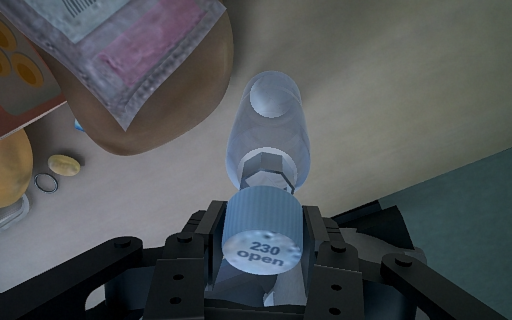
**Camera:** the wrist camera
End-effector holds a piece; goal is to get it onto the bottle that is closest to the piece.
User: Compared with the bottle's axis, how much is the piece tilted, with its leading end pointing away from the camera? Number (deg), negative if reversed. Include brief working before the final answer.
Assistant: If it were straight, the piece would be seen about 35° from end-on
It's seen about 50° from end-on
Its back end leans 50 - 35 = 15° further from the camera, so its leading end points nearer to the camera
So: -15
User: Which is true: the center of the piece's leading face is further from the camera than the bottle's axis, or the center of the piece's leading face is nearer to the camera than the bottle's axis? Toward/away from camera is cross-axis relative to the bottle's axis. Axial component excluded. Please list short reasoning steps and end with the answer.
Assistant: Leading end at (264, 211), bottle at (266, 193)
Gap along the axis ≈ 18.1 mm
Pushed straight on, it lands at (265, 189)
Its miss has a component of 3.4 px nearer to the camera
Scale that way ≈ 1.74 px/mm
Offset = 3.4 / 1.74 = 2.0 mm
So: nearer
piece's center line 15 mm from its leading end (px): (262, 239)
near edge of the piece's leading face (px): (266, 184)
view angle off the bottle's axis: 32°
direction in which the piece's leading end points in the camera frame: [0.07, -0.66, 0.75]
